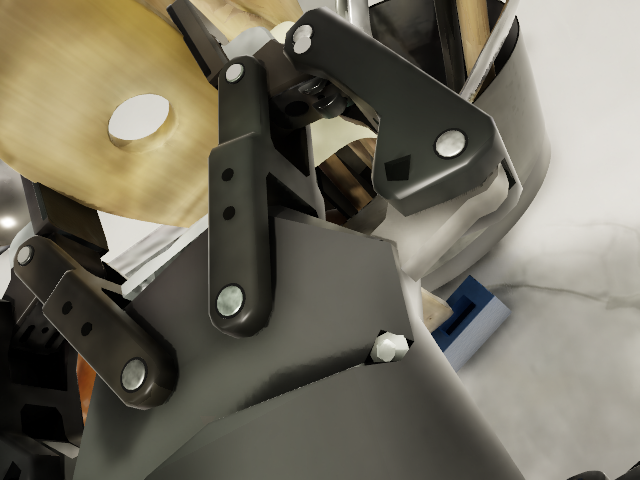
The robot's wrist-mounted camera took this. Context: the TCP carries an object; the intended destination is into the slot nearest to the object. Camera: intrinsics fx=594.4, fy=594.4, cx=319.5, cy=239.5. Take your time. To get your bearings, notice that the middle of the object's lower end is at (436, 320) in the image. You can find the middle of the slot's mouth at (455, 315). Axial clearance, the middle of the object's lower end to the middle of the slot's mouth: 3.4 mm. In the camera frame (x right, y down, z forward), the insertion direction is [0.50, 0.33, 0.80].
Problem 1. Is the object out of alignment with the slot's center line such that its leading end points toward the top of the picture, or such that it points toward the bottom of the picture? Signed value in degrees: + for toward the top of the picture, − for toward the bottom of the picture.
0

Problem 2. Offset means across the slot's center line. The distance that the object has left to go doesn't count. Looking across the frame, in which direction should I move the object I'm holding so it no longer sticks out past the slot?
To the right.

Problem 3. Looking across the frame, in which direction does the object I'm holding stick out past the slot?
To the left.

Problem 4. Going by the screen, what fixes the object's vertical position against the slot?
Bring it higher

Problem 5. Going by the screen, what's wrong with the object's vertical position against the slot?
It's low

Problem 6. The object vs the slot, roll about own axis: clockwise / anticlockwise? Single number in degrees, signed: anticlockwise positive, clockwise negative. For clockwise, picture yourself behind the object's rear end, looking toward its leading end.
-9

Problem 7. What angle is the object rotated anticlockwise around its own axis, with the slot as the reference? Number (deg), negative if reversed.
-9

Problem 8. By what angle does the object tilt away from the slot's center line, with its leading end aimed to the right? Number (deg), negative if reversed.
0

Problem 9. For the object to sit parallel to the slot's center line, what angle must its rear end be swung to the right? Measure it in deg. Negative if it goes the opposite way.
0
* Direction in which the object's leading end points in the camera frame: [0.51, 0.33, 0.80]
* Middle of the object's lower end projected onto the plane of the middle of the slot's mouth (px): (438, 321)
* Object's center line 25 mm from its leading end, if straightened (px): (422, 311)
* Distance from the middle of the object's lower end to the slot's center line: 11.5 mm
